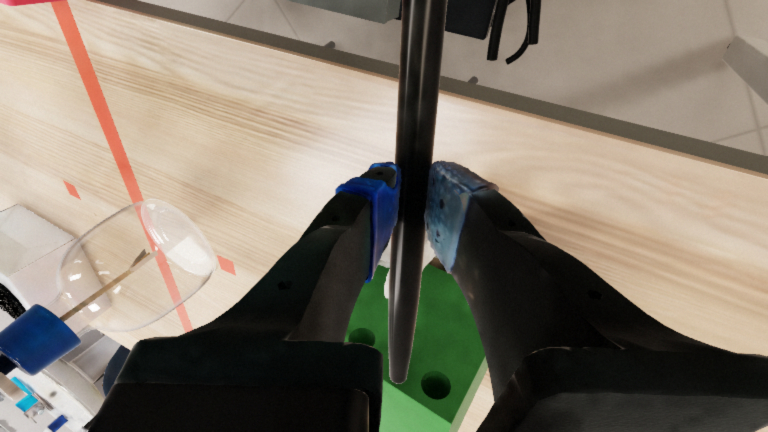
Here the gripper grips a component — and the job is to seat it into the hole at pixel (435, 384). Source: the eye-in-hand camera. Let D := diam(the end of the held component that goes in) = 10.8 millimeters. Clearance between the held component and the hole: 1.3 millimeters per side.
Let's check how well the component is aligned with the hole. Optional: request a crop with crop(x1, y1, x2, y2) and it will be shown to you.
crop(320, 252, 500, 432)
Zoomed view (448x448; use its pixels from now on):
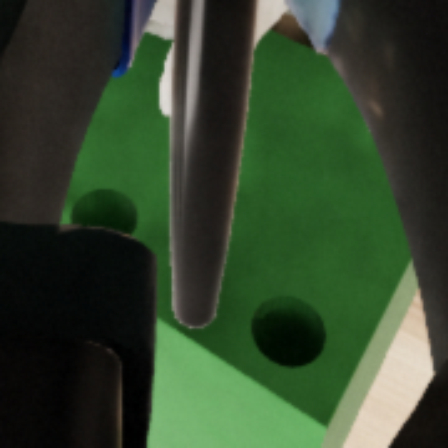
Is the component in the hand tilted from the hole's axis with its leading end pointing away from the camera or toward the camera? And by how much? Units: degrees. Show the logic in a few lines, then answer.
If it were straight, the component would be seen about 29° from end-on
It's seen about 41° from end-on
Its back end leans 41 - 29 = 12° away from the camera, so its leading end points toward the camera
Final answer: Toward, 12°
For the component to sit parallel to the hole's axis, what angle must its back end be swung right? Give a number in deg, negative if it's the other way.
+2
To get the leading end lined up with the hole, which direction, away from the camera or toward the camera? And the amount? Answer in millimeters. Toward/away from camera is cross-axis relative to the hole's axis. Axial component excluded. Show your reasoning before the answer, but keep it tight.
Leading end at (194,316), hole at (288,330)
Gap along the axis ≈ 14.3 mm
Pushed straight in, it lands at (189,360)
Its miss has a component of 51.4 px toward the camera
Scale that way ≈ 5.43 px/mm
Offset = 51.4 / 5.43 = 9.5 mm
Final answer: Away, 9.5 mm
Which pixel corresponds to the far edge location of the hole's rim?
(292,296)
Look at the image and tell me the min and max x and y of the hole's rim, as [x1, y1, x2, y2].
[251, 295, 325, 367]
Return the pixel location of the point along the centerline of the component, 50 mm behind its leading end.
(211,65)
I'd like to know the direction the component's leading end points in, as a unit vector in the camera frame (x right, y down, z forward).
[-0.03, 0.90, 0.43]
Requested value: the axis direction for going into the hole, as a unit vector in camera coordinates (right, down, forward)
[-0.03, 0.80, 0.60]
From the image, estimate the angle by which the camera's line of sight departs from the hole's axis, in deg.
30°
